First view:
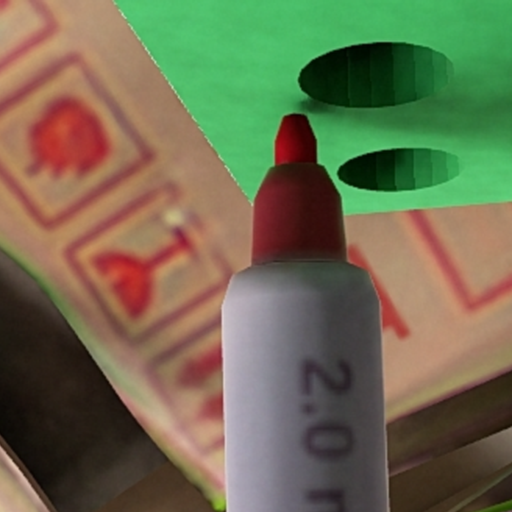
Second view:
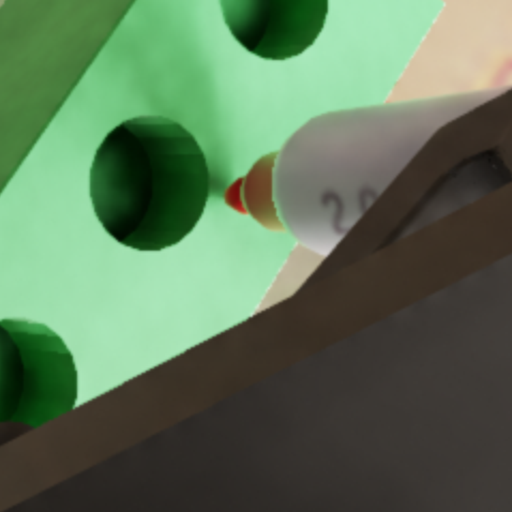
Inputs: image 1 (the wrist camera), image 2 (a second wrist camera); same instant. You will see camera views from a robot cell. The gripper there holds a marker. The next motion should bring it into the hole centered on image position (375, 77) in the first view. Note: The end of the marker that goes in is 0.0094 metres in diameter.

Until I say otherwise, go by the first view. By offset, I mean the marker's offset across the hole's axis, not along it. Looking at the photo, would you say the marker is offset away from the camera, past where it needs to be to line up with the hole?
Yes
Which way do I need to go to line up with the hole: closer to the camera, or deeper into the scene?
Closer to the camera.
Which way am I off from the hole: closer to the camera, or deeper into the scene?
Deeper into the scene.
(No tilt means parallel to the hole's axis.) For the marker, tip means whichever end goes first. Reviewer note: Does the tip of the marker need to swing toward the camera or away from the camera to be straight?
The tip needs to swing 5° away from the camera.
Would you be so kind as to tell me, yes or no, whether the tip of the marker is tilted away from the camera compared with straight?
No
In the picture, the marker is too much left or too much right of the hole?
Too much left
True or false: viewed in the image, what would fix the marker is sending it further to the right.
True
